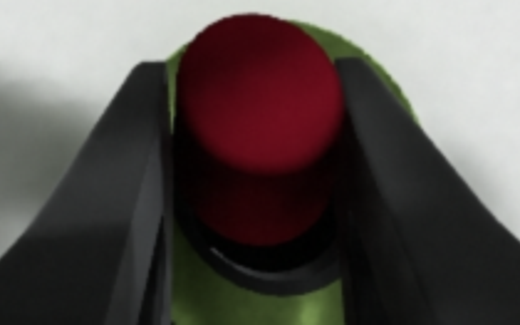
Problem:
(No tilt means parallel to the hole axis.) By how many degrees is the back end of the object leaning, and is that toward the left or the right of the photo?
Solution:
2°, toward the right.
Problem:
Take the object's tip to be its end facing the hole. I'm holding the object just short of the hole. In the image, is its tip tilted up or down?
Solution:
Down
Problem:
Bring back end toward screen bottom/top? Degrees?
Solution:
Toward screen bottom, 13°
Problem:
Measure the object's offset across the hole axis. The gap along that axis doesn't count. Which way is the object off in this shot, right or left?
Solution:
It's off to the left.
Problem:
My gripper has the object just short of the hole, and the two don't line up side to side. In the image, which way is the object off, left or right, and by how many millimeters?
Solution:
Left, 2.6 mm
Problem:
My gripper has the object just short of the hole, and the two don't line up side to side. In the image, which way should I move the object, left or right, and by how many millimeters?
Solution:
Right, 2.6 mm
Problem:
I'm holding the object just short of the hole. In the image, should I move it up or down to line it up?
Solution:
down
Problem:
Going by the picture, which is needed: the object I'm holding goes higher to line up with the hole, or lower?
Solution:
lower
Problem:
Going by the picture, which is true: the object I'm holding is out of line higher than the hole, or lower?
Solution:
higher
